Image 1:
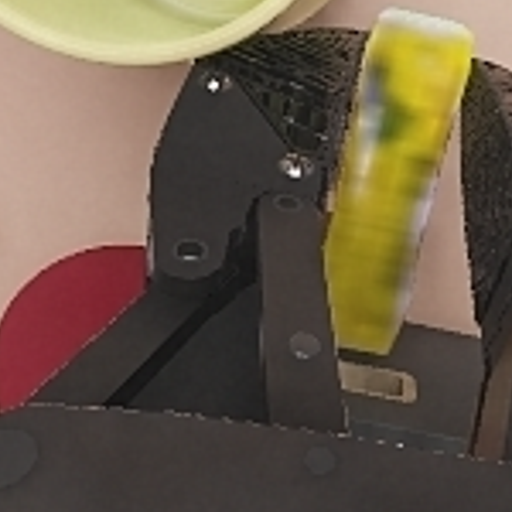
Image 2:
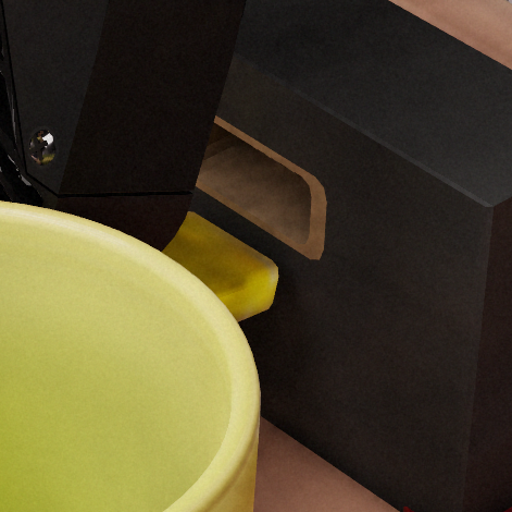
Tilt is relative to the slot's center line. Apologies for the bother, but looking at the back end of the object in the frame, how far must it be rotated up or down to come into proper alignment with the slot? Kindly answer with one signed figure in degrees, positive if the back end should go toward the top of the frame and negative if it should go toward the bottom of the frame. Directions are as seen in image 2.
-10°
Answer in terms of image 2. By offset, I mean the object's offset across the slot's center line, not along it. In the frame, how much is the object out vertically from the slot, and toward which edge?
10.6 mm, toward the bottom edge
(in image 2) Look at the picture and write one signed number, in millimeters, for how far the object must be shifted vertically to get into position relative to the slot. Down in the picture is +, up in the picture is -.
-10.6 mm
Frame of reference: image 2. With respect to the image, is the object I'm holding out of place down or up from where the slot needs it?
down
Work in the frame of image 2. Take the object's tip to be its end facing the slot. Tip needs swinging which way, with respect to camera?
Toward the camera.
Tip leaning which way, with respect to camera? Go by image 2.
Away from the camera.
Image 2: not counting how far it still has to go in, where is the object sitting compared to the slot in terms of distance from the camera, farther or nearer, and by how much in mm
farther, 9.3 mm
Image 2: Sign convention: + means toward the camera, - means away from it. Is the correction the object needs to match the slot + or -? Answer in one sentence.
The correction is +.
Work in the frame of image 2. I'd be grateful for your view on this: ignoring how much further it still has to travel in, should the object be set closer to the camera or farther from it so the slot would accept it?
closer
